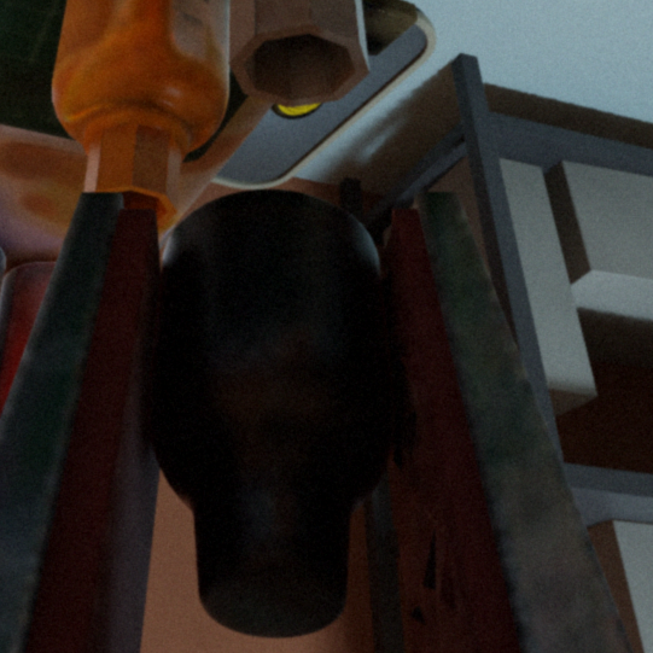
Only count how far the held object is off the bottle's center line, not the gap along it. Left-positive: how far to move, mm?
-3 mm
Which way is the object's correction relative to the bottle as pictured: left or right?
Right
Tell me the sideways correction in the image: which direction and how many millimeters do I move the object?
Right, 3 mm
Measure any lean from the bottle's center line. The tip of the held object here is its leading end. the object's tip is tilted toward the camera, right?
no
